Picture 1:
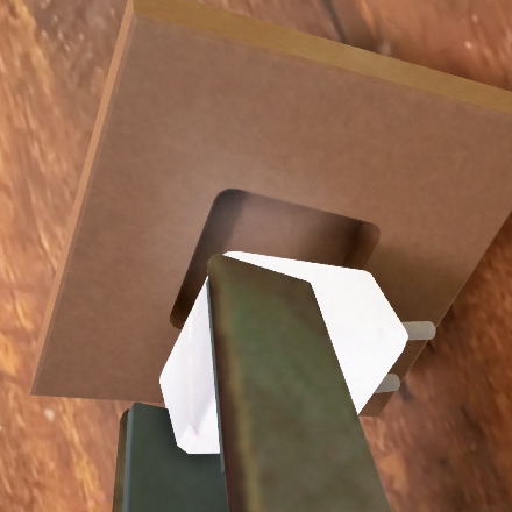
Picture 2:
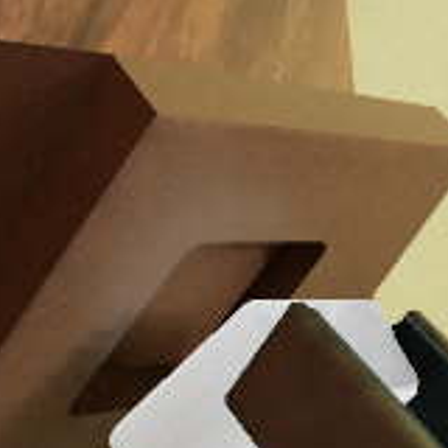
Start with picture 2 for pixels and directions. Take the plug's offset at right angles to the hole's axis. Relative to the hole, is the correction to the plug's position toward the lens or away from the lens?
Away from the lens

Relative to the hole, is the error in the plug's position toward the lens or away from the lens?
Toward the lens

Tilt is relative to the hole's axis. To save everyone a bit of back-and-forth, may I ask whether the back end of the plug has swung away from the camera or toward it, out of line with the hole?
Away

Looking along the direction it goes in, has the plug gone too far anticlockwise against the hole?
No

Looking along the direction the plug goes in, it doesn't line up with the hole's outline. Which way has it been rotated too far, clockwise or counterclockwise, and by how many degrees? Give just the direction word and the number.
clockwise 3

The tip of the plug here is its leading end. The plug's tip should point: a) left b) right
a

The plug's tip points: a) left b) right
b

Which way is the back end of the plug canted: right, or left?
It's canted left.

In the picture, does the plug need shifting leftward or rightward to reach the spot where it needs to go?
It needs shifting leftward.
